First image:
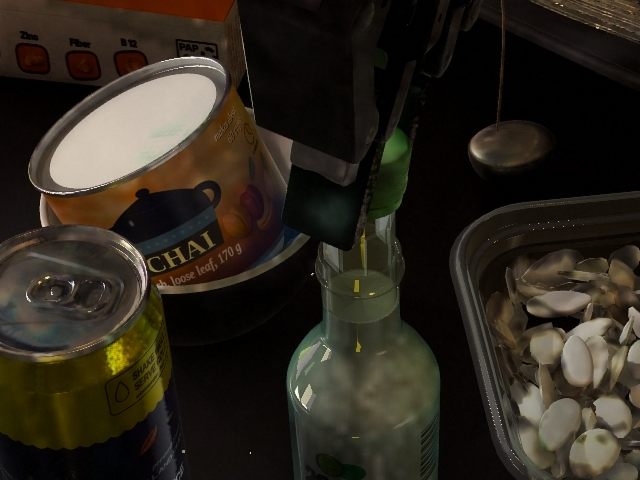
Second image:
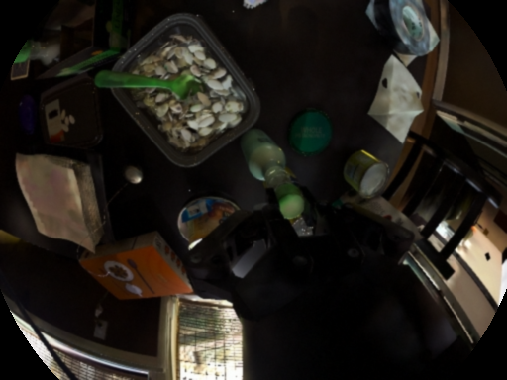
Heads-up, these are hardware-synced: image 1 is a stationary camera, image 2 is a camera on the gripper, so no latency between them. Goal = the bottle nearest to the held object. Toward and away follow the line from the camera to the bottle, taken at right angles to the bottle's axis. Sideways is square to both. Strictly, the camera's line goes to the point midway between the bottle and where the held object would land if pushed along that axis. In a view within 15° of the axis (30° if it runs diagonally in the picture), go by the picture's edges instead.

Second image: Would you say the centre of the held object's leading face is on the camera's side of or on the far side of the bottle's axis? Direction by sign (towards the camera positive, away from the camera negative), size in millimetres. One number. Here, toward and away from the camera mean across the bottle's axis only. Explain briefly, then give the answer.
The second image: leading end at (286, 196), bottle at (284, 191)
The first image: leading end at (357, 192), bottle at (358, 216)
Let g be the gap along the axis, d the offset away from the second image's camera, and s the offset to the right in the second image
s ≈ -0.5 mm
In the second image it looks 5.3 mm out along the axis: 0.6 g + 0.8 d = 5.3
In the first image it looks 6.7 mm out along the axis: 0.75 g - 0.04 d - 0.66 s = 6.7
Solving: g = 8.5 mm, d = 0.2 mm
So: -0.2
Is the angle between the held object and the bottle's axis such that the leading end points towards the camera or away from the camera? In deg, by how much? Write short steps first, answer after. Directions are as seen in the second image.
If it were straight, the held object would be seen about 39° from end-on
It's seen about 30° from end-on
Its tail end leans 39 - 30 = 9° towards the camera, so its leading end points away from the camera
So: Away, 9 degrees
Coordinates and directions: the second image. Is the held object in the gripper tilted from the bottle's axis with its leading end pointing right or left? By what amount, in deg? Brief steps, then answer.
Leading end at (286, 196)
10 mm back along its center line: (289, 201)
If it were straight, that would be at (290, 202)
The difference has a component of 0.7 px left
At about 1.17 px/mm, that's 0.7 / 1.17 = 0.6 mm
Its tail end leans asin(0.6 / 10) = 3° that way, so its leading end points right
So: Right, 3 degrees
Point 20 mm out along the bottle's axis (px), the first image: (357, 161)
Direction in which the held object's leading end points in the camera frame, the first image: [-0.12, 0.78, 0.62]
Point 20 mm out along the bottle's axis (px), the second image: (291, 203)
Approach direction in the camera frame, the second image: [-0.17, -0.51, 0.84]
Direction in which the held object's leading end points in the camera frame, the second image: [-0.04, -0.43, 0.90]
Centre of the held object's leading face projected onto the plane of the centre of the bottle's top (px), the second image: (283, 191)
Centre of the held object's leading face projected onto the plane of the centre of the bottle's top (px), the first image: (357, 215)
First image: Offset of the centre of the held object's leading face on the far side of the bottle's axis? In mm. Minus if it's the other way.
0.5
